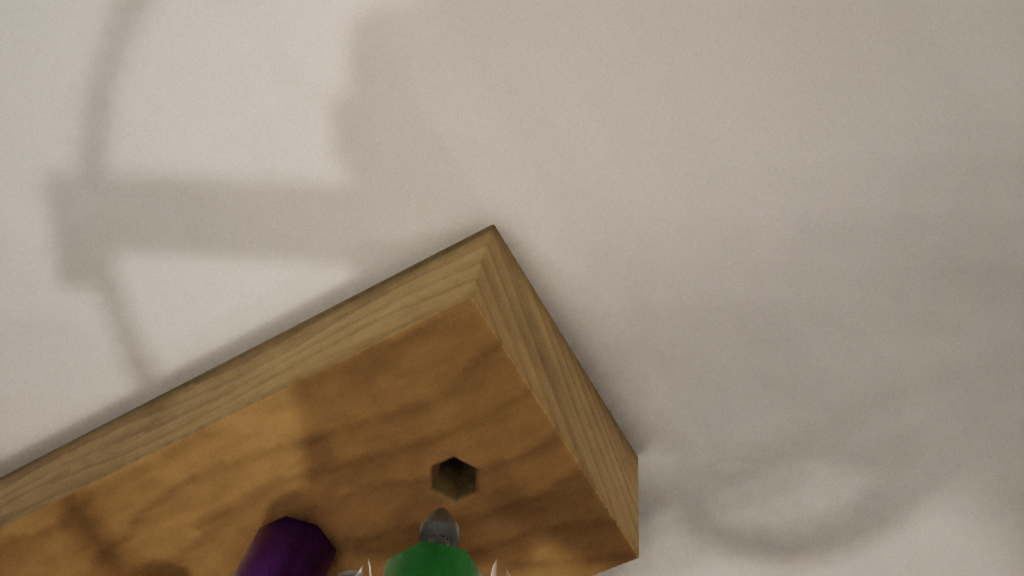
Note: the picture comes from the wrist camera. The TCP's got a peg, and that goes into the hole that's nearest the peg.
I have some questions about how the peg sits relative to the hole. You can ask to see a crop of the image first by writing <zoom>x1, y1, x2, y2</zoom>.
<zoom>330, 326, 580, 576</zoom>
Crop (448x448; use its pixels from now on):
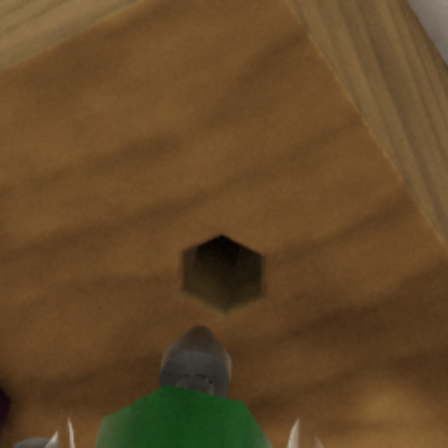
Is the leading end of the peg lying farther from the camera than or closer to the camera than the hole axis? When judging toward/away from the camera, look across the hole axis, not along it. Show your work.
Leading end at (200, 335), hole at (222, 275)
Gap along the axis ≈ 11.0 mm
Pushed straight in, it lands at (224, 242)
Its miss has a component of 32.3 px closer to the camera
Scale that way ≈ 11.25 px/mm
Offset = 32.3 / 11.25 = 2.9 mm
Final answer: closer
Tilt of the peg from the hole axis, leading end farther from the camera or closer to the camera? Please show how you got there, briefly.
Leading end at (200, 335)
10 mm back along its center line: (190, 414)
If it were straight, that would be at (174, 432)
The difference has a component of 19.2 px closer to the camera
At about 12.5 px/mm, that's 19.2 / 12.5 = 1.5 mm
Its tail end leans asin(1.5 / 10) = 9° that way, so its leading end points farther from the camera
Final answer: farther
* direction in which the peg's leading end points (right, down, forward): [0.00, -0.30, 0.95]
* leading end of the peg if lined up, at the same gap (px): (198, 369)
